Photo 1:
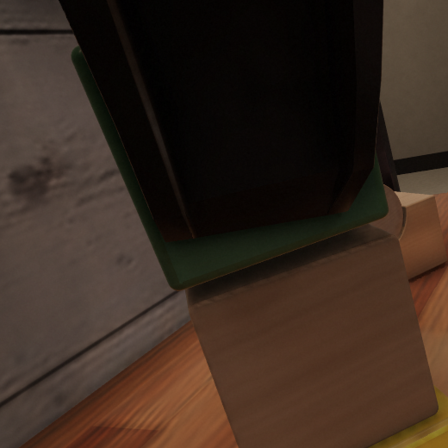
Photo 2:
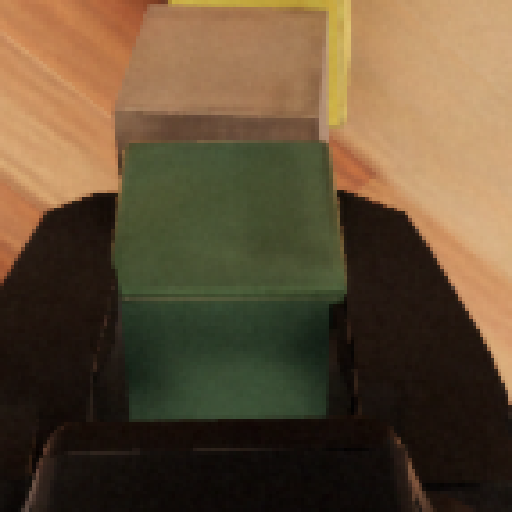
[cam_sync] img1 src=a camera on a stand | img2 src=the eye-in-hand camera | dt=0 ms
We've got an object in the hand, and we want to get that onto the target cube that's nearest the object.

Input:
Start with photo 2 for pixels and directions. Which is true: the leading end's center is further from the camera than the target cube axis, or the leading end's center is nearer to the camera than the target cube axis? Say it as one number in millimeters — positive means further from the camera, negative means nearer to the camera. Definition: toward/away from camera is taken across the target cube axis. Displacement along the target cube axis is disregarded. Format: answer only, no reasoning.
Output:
0
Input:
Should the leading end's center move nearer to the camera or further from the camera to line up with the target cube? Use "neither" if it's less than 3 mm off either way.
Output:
neither
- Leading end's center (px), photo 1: (268, 222)
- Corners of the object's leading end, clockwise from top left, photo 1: (167, 226), (329, 174), (394, 218), (172, 298)
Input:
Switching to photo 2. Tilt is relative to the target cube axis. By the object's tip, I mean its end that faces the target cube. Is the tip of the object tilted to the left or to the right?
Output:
The tip is tilted to the left.
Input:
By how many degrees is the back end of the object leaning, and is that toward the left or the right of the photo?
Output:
7°, toward the right.
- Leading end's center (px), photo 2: (227, 216)
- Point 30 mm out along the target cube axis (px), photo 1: (215, 44)
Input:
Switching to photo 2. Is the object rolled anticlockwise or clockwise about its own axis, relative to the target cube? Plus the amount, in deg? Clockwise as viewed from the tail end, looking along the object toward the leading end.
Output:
2° clockwise
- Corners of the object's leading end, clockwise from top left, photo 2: (123, 137), (331, 136), (324, 288), (132, 290)
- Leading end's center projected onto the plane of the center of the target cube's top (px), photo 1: (275, 247)
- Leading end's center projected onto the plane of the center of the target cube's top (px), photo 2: (231, 197)
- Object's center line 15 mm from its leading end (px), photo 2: (228, 295)
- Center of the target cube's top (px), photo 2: (218, 194)
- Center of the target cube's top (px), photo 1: (275, 244)
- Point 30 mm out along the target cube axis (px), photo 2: (187, 353)
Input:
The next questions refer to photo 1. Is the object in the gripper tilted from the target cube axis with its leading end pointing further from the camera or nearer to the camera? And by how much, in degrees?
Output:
7° further
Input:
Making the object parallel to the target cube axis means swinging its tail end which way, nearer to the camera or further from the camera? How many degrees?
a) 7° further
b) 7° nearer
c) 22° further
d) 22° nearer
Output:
a
